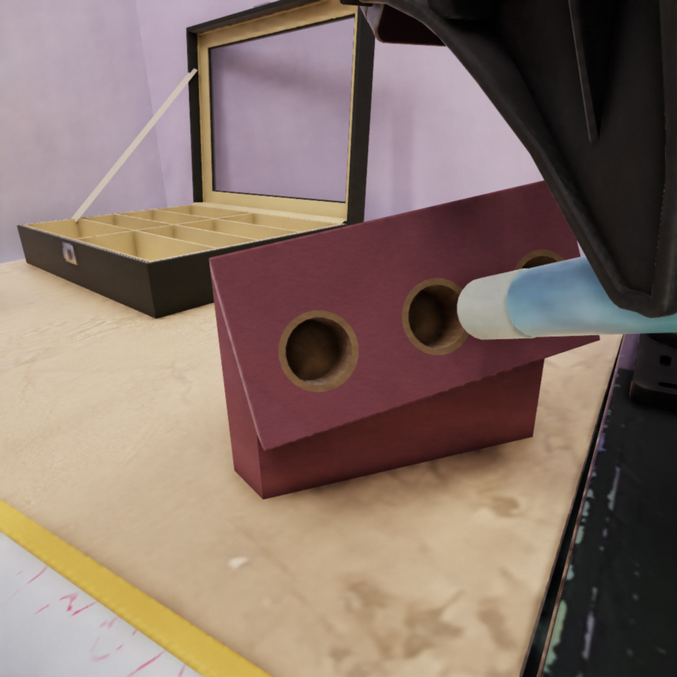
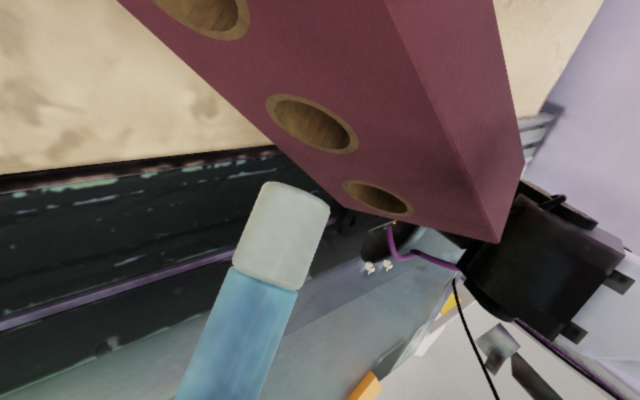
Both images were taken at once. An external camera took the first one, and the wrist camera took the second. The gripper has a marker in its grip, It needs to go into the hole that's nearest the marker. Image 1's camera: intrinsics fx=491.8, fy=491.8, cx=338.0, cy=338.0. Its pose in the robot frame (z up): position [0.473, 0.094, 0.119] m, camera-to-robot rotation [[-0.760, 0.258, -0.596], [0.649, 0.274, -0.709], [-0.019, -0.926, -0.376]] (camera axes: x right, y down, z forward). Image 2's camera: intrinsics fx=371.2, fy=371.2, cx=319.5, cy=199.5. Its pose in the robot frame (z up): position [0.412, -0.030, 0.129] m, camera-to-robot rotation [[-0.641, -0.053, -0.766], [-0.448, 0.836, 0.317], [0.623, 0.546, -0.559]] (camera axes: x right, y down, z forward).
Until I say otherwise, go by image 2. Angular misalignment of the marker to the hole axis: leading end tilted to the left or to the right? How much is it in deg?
Left, 3.8°

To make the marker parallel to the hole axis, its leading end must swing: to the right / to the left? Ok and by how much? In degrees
Right, 3.8°

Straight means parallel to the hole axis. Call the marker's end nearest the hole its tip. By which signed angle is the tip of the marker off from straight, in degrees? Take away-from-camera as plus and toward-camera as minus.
-4.4°

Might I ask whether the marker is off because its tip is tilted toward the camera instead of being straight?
Yes

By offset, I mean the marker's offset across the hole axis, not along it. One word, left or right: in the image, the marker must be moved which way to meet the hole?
left

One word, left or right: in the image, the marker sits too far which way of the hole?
right

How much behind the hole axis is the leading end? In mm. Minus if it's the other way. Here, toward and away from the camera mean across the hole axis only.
5.3

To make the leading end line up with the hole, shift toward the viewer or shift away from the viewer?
Toward
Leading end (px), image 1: (480, 309)
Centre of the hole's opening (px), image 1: (438, 316)
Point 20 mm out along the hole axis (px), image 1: (464, 313)
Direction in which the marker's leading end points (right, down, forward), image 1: [-0.33, 0.02, 0.94]
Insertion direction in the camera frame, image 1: [-0.24, 0.00, 0.97]
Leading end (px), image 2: (298, 193)
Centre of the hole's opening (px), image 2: (311, 126)
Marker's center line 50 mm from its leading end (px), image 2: (228, 368)
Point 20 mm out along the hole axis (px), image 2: (280, 189)
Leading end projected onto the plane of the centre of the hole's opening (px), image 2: (324, 141)
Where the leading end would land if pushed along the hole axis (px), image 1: (455, 312)

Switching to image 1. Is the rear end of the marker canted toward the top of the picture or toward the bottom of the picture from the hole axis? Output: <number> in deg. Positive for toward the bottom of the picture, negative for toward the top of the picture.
-0.5
